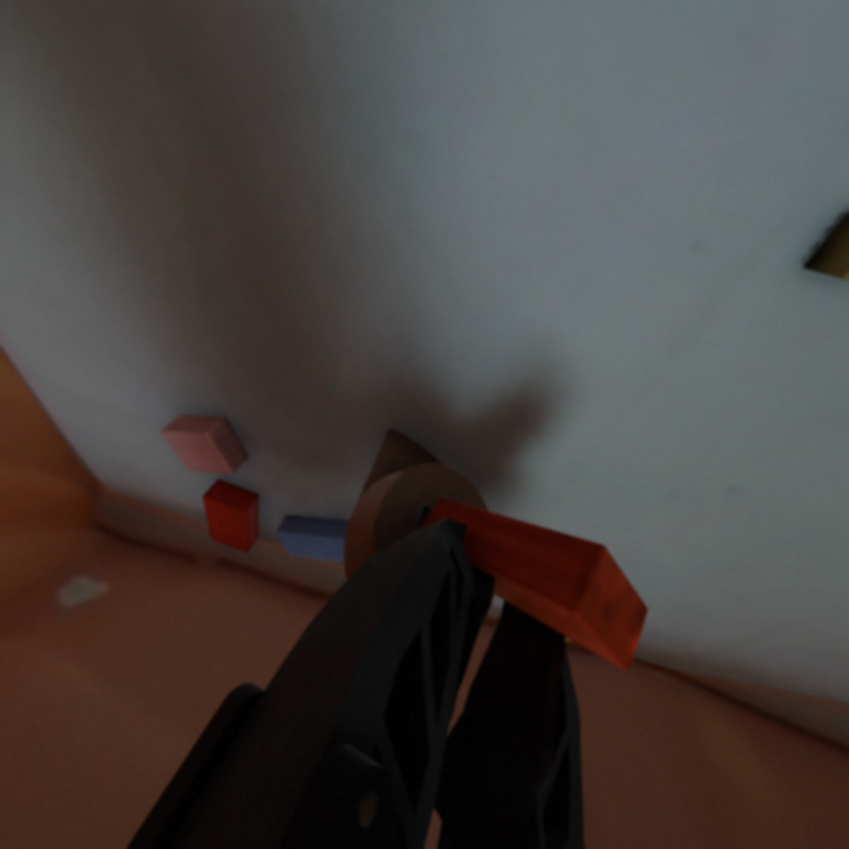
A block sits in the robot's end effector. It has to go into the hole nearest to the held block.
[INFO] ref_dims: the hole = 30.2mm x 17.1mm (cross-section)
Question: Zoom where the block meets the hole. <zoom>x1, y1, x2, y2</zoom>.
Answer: <zoom>390, 380, 690, 680</zoom>
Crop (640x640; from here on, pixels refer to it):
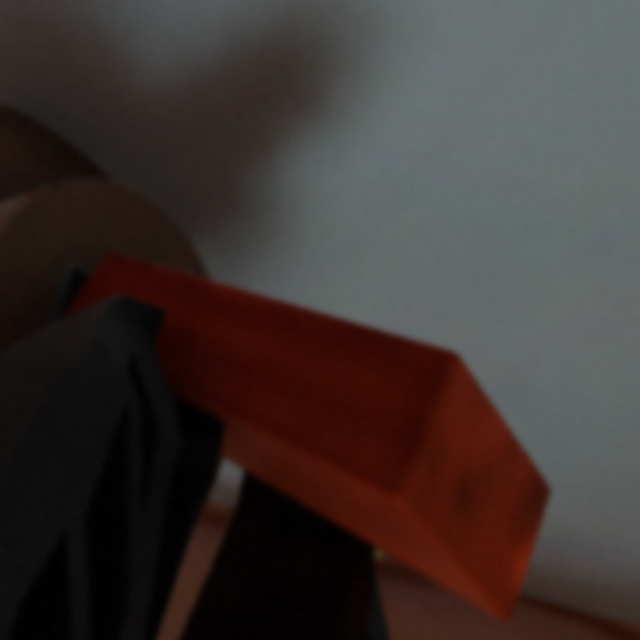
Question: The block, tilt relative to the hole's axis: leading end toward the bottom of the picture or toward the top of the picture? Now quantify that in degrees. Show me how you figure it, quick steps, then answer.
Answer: Leading end at (128, 334)
50 mm back along its center line: (405, 457)
If it were straight, that would be at (420, 299)
The difference has a component of 154.9 px toward the bottom of the picture
At about 9.56 px/mm, that's 154.9 / 9.56 = 16.2 mm
Its back end leans asin(16.2 / 50) = 19° that way, so its leading end points toward the top of the picture
Answer: up, 19°
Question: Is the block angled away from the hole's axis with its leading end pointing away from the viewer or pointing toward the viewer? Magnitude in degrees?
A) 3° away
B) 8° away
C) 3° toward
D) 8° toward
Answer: B
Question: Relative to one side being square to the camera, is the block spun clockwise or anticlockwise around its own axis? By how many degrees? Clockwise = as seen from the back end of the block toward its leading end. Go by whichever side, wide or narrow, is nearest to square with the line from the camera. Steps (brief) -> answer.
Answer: Across its leading end, its midline runs from (103, 373) to (152, 297)
Square to the camera, that would run from (111, 378) to (144, 291)
So it's rolled about 17° clockwise
Answer: clockwise, 17°
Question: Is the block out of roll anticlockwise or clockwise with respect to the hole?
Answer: clockwise
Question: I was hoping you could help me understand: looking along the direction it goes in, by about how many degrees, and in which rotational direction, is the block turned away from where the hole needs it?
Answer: 8° clockwise
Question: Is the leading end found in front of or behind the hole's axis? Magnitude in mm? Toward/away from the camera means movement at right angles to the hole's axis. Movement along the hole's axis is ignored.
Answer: in front, 1.1 mm
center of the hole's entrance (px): (120, 353)
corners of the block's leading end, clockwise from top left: (105, 247), (196, 344), (150, 418), (50, 323)
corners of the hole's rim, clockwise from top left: (73, 266), (184, 345), (166, 439), (43, 361)
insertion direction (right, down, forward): [-0.65, 0.32, 0.68]
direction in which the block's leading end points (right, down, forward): [-0.54, 0.02, 0.84]
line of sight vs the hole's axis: 45°
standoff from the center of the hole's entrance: 3.6 mm
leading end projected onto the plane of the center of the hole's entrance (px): (114, 336)
